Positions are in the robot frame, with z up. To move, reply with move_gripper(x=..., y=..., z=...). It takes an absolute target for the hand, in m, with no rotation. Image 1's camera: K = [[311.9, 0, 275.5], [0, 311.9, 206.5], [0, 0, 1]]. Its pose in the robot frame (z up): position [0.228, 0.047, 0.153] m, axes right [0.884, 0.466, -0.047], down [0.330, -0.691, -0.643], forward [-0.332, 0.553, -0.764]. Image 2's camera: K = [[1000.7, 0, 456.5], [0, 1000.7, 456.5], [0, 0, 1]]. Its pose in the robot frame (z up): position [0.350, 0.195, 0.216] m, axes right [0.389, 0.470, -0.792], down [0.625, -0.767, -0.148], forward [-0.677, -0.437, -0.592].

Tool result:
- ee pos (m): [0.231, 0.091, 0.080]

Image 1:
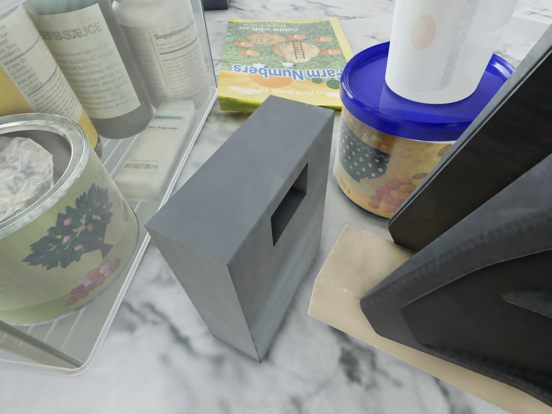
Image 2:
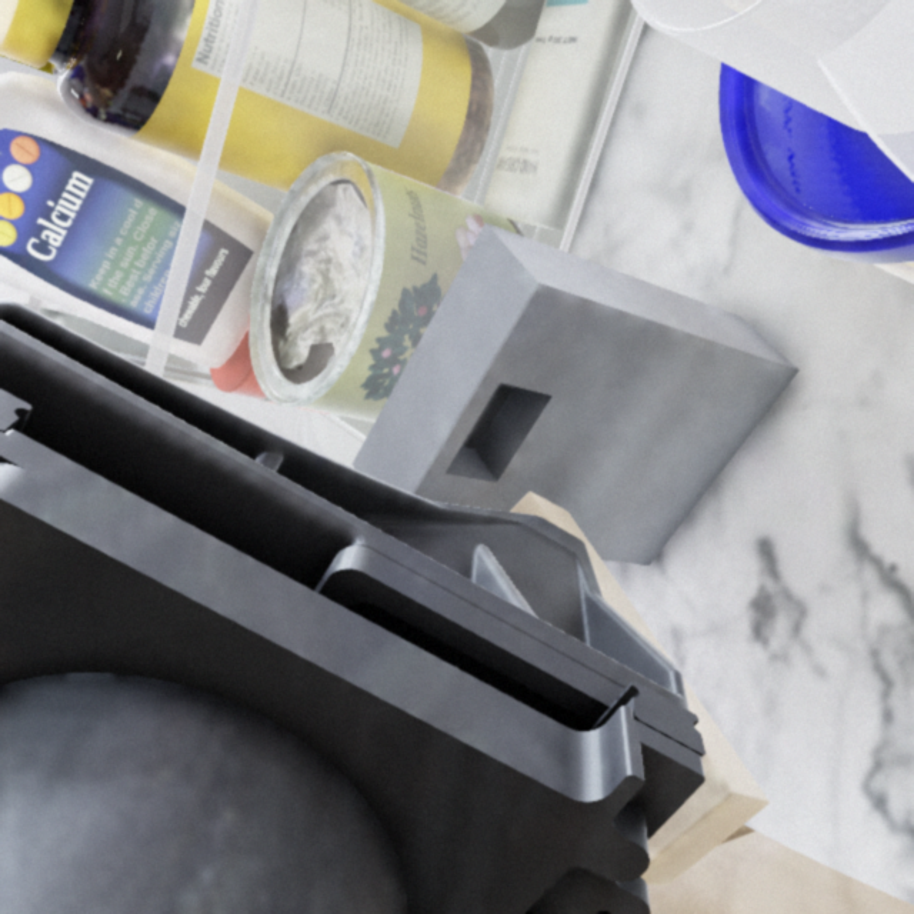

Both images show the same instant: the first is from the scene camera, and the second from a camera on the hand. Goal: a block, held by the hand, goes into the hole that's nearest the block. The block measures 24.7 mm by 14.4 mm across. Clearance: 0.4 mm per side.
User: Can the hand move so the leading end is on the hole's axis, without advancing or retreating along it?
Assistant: move_gripper(x=0.231, y=0.105, z=0.083)

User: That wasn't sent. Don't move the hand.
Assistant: move_gripper(x=0.231, y=0.091, z=0.080)
